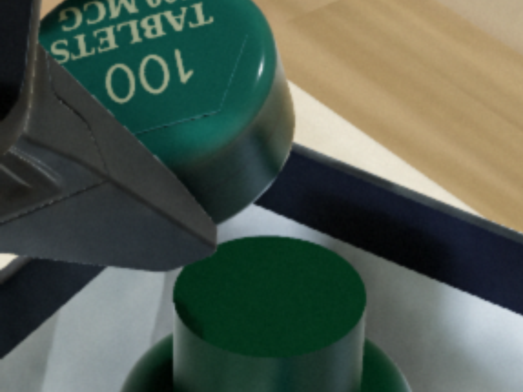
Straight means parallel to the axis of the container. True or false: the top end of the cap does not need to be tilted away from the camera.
False
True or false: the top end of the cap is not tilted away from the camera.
True
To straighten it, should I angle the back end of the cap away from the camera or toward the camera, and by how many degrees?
Away from the camera, 16 degrees
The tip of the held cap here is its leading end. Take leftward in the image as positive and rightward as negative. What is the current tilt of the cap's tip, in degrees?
-13°
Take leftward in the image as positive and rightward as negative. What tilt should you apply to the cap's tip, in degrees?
13°
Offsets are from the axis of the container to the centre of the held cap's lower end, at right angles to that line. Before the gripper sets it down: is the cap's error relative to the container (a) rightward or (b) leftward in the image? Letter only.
b
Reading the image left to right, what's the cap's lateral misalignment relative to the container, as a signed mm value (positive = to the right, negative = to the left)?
-16.1 mm
